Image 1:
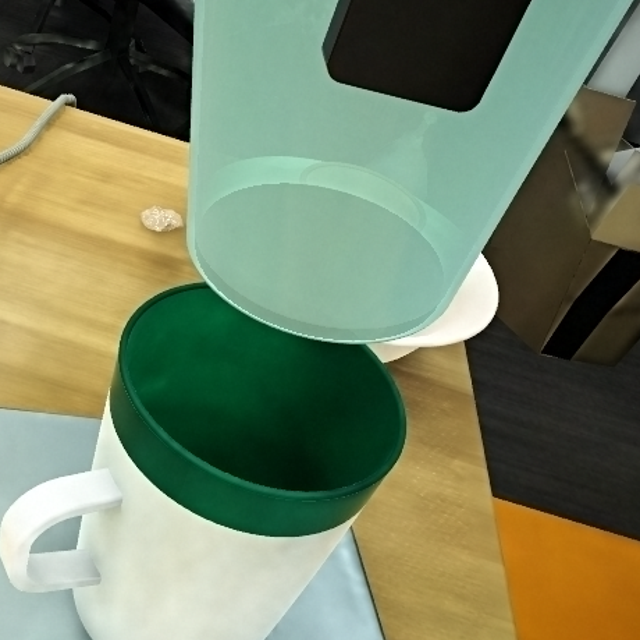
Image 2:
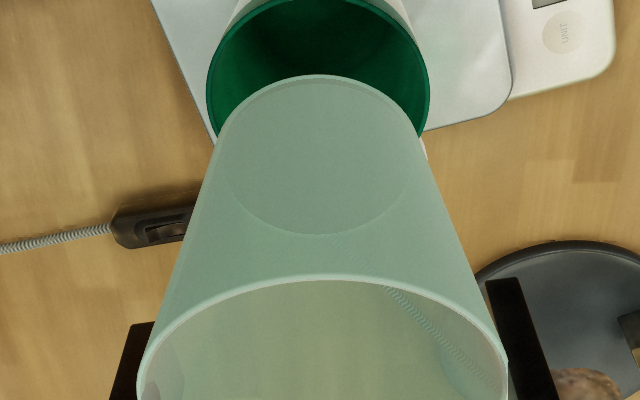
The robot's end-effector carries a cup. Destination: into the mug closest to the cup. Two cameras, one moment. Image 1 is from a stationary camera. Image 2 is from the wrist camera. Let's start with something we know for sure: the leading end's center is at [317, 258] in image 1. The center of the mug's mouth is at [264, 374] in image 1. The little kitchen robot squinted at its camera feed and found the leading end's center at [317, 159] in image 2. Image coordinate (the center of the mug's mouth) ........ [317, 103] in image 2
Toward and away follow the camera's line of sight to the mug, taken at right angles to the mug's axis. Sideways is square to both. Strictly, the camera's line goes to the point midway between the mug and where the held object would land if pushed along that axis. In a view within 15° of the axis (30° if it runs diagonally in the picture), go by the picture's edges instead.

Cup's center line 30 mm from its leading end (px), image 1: [352, 136]
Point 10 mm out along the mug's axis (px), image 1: [277, 345]
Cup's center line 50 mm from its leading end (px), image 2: [320, 287]
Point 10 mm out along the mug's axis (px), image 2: [317, 116]
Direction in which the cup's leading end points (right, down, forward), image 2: [-0.02, -0.65, 0.76]
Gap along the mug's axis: 3.73 cm
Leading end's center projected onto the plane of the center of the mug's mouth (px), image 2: [319, 102]
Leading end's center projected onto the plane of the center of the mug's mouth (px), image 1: [264, 376]
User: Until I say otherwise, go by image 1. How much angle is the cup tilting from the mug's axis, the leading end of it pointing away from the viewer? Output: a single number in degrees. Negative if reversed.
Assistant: +3
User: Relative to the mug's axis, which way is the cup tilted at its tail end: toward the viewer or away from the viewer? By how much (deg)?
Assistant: Toward, 3°
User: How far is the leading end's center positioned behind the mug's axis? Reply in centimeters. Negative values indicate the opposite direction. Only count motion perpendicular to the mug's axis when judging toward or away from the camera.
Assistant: -0.06
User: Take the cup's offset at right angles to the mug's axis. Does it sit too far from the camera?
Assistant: No.
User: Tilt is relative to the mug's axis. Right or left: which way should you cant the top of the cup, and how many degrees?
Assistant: Right, 7 degrees
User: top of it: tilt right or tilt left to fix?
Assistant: right
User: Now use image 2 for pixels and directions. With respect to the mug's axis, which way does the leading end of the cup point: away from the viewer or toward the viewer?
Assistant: Toward
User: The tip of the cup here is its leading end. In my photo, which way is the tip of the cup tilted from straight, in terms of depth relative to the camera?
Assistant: Toward the camera
